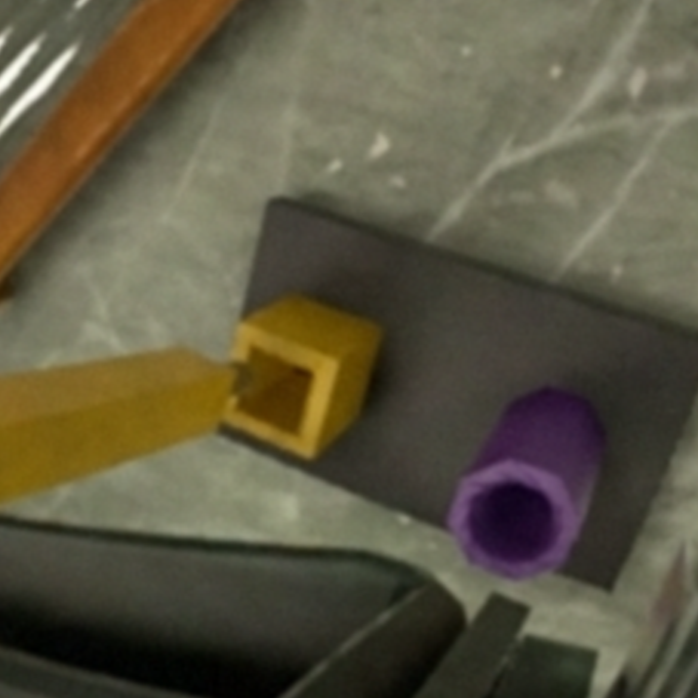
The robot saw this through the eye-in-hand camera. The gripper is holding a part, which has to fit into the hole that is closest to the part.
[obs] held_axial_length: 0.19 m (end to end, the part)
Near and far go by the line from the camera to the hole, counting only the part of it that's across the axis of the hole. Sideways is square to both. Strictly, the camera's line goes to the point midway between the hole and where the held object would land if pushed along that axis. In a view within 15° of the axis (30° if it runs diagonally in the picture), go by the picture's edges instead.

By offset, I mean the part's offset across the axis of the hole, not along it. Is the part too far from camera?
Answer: Yes
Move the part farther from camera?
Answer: No
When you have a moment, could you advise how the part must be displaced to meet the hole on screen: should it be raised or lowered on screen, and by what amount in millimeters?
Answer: Lowered, 7.0 mm
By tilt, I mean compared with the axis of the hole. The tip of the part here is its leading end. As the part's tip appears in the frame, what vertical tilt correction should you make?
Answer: Tip tilted up
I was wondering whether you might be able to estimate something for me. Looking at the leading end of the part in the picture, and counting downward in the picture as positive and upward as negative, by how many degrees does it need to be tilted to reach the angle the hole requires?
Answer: -7°
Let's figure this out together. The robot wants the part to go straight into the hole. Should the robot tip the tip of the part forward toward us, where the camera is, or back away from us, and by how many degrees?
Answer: Forward toward us, 8 degrees.
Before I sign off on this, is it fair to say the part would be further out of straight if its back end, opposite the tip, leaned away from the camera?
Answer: No
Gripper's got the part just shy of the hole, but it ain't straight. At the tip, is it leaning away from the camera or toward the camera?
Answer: Away
